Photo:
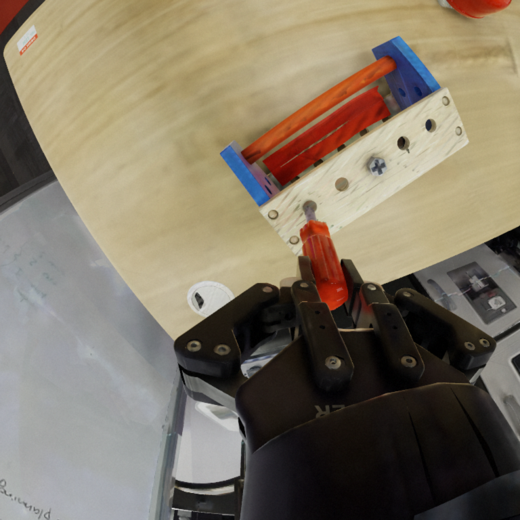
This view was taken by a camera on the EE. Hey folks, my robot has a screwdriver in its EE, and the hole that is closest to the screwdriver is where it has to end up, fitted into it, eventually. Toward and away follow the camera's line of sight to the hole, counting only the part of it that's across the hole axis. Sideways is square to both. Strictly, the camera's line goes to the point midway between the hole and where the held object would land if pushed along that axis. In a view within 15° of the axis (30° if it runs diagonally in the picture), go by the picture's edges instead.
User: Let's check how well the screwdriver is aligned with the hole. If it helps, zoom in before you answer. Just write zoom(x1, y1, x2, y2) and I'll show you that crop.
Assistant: zoom(250, 150, 350, 250)
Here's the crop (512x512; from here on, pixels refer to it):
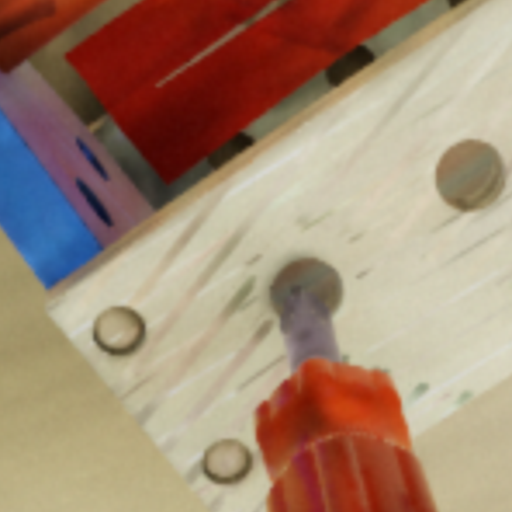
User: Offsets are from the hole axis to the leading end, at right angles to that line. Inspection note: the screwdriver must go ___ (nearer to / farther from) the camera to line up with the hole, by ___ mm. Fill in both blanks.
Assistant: Farther from, 2.3 mm
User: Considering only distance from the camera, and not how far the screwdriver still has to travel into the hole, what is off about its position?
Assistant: It is too close to the camera
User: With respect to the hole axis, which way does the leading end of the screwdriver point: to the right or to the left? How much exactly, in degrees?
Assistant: 4° right
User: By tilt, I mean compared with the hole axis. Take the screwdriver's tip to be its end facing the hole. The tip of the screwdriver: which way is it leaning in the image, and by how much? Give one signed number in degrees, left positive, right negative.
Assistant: -4°
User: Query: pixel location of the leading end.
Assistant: [299, 297]
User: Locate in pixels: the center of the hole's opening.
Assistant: [307, 293]
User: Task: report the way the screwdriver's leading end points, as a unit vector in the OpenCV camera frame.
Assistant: [0.07, -0.55, 0.83]
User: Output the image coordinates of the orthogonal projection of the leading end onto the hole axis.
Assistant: [312, 302]
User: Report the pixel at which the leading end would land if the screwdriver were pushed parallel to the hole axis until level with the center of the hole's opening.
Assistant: [295, 287]
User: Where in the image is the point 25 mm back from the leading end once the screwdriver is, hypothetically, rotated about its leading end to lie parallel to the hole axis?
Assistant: [321, 346]
